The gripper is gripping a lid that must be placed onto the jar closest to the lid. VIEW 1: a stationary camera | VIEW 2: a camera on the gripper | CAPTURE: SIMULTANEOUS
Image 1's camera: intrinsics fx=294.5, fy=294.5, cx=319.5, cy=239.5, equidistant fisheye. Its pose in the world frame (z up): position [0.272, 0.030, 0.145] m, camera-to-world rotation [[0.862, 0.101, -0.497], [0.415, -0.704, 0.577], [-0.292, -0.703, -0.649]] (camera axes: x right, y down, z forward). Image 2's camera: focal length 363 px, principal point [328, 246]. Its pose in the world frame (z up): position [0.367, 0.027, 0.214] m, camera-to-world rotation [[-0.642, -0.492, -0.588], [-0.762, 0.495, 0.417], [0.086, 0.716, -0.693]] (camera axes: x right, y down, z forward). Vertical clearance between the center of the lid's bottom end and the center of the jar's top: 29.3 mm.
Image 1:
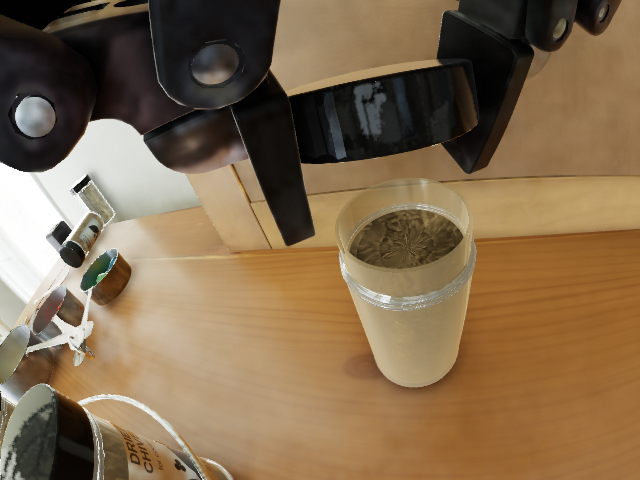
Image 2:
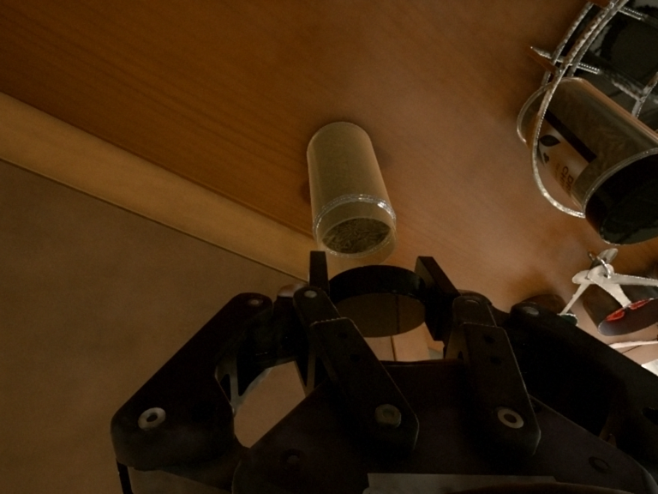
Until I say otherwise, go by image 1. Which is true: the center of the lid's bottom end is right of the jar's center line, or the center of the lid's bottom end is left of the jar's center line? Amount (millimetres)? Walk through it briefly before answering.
Leading end at [377, 125], jar at [402, 217]
Gap along the axis ≈ 29.3 mm
Pushed straight on, it lands at [396, 222]
Its miss has a component of 7.2 px left
Scale that way ≈ 3.51 px/mm
Offset = 7.2 / 3.51 = 2.1 mm
So: 2.1 mm left
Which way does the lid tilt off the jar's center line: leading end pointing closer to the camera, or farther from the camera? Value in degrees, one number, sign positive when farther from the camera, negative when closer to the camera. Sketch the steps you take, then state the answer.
Leading end at [377, 125]
10 mm back along its center line: [367, 82]
If it were straight, that would be at [367, 84]
The difference has a component of 1.8 px farther from the camera
At about 1.1 px/mm, that's 1.8 / 1.1 = 1.6 mm
Its rear end leans asin(1.6 / 10) = 9° that way, so its leading end points closer to the camera
So: -9
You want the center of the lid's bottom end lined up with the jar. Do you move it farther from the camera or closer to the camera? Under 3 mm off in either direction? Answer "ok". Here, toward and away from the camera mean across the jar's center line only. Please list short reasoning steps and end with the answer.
Image 1: leading end at [377, 125], jar at [402, 217]
Image 2: leading end at [373, 292], jar at [358, 246]
Let g be the gap along the axis, d the offset away from image 1's camera, and s the offset to the right in image 1
s ≈ -2.1 mm
In image 1 it looks 20.9 mm out along the axis: 0.76 g + 0.65 d + 0.01 s = 20.9
In image 2 it looks 2.9 mm across the axis (right is positive): -0.66 d - 0.75 s = 2.9
Solving: g = 29.2 mm, d = -2.0 mm
So: ok
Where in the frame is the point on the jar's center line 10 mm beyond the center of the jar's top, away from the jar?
[398, 188]
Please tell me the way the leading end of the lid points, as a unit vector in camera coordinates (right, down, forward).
[0.27, 0.81, 0.52]
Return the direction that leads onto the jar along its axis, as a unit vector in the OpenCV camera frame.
[0.29, 0.70, 0.65]
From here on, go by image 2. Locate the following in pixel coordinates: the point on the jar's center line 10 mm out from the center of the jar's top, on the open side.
[361, 261]
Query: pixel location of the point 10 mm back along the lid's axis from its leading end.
[375, 313]
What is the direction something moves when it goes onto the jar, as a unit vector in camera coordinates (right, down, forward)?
[-0.09, -0.72, 0.69]
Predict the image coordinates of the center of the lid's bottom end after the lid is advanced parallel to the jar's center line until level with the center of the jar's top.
[363, 245]
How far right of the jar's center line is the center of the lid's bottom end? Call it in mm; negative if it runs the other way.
2.9
